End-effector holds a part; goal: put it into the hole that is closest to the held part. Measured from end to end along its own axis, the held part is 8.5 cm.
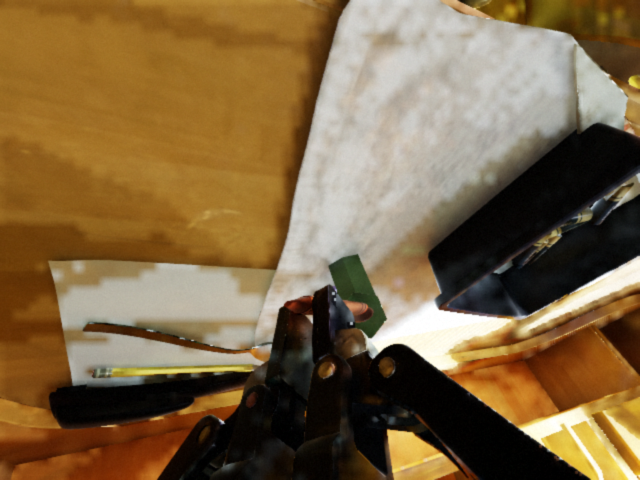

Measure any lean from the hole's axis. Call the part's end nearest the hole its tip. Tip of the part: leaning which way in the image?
Right
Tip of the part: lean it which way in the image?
Left
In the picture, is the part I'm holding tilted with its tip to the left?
No
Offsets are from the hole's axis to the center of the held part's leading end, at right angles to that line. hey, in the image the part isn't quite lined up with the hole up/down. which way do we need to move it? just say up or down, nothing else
down
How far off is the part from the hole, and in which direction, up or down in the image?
3 mm up
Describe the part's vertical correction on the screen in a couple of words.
Move it down
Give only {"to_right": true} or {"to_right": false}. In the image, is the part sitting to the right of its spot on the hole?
{"to_right": false}
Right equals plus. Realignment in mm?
2 mm
